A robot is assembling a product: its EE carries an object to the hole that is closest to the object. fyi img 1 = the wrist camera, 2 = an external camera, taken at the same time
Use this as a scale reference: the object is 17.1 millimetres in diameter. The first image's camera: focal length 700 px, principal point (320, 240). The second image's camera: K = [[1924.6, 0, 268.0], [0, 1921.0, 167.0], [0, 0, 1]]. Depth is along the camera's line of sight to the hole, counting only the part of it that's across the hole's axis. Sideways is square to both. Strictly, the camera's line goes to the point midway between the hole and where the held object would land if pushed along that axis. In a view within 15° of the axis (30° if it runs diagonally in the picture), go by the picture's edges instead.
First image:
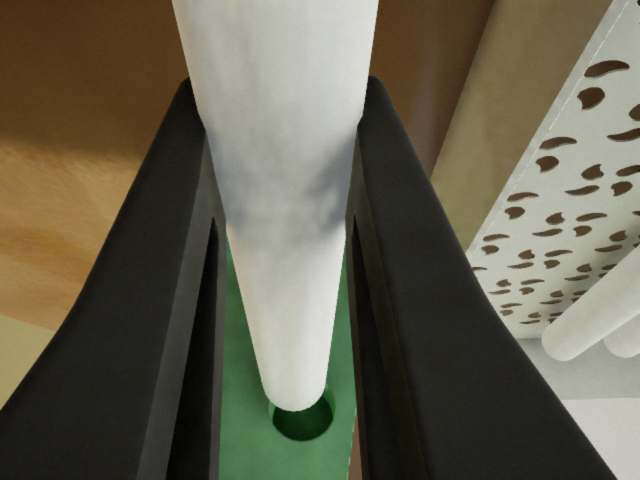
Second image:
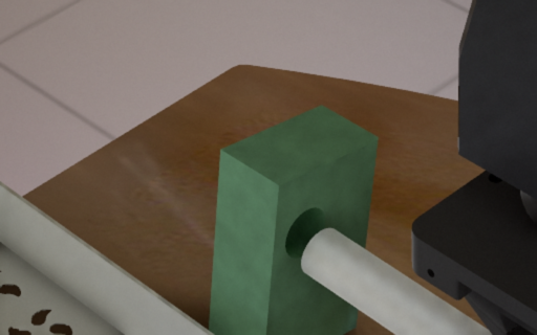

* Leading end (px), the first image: (294, 379)
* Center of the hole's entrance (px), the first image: (302, 406)
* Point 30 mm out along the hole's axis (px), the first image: (300, 384)
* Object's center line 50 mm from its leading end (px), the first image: (291, 324)
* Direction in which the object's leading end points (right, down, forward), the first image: [-0.02, 0.41, 0.91]
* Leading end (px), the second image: (320, 251)
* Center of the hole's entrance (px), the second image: (305, 233)
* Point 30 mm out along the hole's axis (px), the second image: (373, 275)
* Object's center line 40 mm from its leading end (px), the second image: (410, 311)
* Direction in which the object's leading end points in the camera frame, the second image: [-0.69, -0.44, 0.58]
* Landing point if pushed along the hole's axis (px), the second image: (310, 245)
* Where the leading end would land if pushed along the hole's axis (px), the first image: (294, 382)

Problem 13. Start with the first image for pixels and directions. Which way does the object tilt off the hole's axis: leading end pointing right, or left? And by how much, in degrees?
Left, 1°

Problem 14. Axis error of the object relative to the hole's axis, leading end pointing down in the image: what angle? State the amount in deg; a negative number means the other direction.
1

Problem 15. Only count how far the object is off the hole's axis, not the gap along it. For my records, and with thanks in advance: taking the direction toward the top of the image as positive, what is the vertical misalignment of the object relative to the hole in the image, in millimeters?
+6.6 mm
